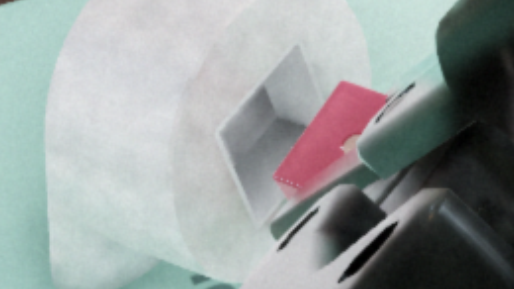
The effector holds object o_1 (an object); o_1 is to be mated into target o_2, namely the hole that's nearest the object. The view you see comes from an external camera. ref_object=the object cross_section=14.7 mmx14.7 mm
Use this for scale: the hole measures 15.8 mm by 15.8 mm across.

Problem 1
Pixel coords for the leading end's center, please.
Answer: (329, 162)
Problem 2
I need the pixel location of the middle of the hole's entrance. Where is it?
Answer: (278, 133)
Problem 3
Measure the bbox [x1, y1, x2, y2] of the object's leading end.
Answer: [269, 77, 385, 245]
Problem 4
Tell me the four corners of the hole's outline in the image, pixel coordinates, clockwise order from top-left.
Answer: (298, 42), (332, 134), (258, 224), (218, 132)
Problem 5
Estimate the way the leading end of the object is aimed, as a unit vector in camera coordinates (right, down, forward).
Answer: [-0.81, -0.26, 0.52]
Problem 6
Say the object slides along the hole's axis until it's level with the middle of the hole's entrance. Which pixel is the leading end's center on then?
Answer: (281, 146)
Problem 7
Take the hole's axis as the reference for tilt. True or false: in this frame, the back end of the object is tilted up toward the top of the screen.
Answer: False
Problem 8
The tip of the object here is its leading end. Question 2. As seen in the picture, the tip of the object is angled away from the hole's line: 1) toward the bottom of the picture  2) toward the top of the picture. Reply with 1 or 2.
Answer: 2
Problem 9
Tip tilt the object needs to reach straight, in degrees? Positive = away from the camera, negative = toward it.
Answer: -3°
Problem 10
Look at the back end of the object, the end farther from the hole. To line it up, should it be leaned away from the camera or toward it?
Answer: Away
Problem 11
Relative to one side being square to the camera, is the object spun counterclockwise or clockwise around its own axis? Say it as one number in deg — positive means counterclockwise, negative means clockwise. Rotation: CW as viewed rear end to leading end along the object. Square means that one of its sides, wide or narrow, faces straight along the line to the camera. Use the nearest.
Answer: -23
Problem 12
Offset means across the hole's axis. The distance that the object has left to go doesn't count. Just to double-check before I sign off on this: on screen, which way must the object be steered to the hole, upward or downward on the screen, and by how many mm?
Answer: Upward, 1.3 mm
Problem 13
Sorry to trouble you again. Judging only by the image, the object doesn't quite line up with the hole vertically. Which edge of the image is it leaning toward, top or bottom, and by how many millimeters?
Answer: Bottom, 1.3 mm
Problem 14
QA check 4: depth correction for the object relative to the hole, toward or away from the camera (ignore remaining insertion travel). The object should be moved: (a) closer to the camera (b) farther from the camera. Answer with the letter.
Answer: a
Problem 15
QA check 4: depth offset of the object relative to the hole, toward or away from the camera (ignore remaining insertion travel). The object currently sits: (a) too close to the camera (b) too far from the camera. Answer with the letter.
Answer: b
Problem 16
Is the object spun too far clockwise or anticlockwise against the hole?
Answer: anticlockwise
